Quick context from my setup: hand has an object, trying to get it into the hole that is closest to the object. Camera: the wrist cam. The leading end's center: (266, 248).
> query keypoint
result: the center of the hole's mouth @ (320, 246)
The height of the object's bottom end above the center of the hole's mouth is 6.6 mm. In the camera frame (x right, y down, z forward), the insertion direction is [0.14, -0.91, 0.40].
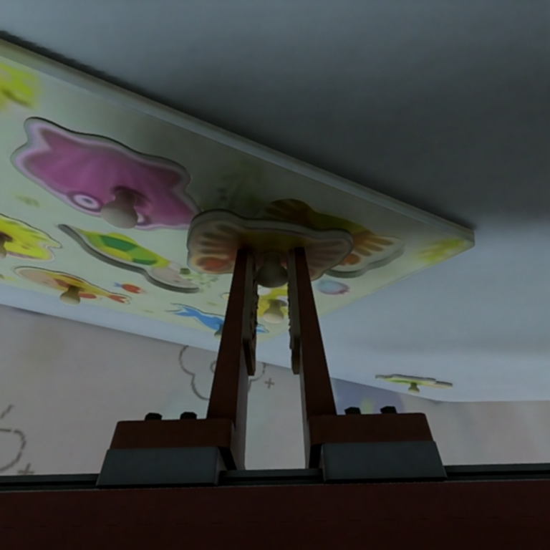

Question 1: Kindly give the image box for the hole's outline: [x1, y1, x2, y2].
[244, 199, 404, 278]

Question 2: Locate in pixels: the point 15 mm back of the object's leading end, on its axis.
(266, 285)

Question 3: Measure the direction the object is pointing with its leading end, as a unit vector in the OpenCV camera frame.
[-0.02, -0.92, 0.39]

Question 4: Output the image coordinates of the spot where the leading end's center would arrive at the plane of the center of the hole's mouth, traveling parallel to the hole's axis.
(268, 233)

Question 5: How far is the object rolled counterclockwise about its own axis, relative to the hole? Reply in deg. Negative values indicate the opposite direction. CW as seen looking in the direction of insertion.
6

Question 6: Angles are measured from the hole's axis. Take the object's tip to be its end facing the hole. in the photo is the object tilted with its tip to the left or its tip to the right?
left

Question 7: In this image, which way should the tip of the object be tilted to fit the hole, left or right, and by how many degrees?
Right, 9 degrees

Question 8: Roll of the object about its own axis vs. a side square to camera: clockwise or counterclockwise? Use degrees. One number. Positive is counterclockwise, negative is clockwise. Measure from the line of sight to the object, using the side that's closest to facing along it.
-18

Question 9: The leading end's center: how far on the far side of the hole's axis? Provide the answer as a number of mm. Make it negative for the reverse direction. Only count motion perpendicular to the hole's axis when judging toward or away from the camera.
-4.4

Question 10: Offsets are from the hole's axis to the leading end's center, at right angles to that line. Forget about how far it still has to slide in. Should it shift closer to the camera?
No

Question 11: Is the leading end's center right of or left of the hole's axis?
Left

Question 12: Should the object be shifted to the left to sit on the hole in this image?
No

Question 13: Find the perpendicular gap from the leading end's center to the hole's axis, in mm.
21.2 mm
